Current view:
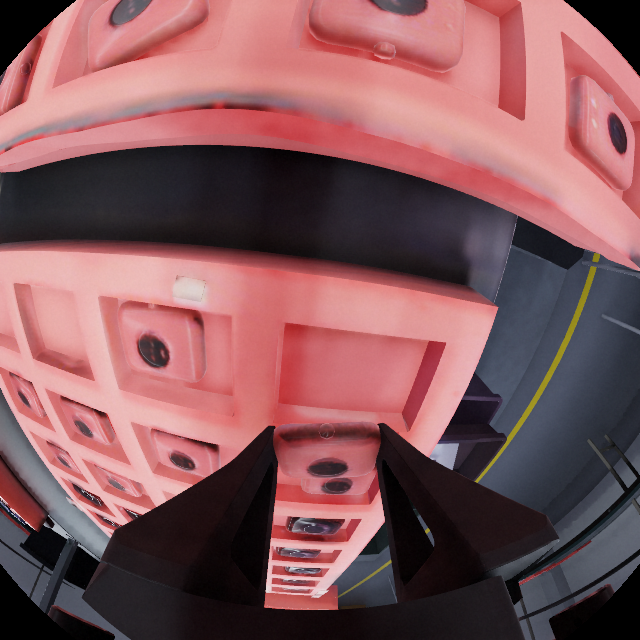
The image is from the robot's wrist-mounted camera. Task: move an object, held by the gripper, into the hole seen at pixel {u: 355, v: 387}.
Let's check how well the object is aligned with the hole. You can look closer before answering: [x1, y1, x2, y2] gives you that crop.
[220, 170, 600, 550]
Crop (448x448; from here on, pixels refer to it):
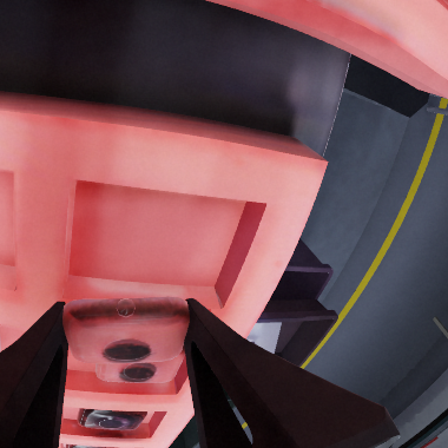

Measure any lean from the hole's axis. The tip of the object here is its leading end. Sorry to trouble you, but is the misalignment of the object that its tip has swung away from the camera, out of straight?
No

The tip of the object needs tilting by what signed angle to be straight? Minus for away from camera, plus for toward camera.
-9°

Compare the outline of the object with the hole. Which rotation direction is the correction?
Clockwise

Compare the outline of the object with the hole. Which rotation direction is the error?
Counterclockwise

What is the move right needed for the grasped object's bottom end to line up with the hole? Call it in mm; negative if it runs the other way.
13.6

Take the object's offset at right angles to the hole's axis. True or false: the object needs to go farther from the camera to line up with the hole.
False

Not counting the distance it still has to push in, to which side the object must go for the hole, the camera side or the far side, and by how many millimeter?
To the camera side, 23.4 mm.

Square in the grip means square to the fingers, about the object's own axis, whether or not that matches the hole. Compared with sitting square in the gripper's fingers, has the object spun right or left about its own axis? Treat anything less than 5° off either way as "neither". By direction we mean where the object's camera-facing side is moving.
neither

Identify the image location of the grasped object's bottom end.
(125, 324)

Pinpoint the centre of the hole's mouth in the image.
(159, 256)

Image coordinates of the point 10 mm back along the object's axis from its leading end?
(126, 348)

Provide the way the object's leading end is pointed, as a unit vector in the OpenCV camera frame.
[-0.01, -0.54, 0.84]

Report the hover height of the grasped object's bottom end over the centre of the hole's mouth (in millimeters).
7.5 mm

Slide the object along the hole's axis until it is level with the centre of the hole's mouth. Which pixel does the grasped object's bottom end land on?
(125, 309)

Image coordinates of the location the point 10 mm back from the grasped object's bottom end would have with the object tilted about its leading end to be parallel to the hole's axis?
(126, 346)
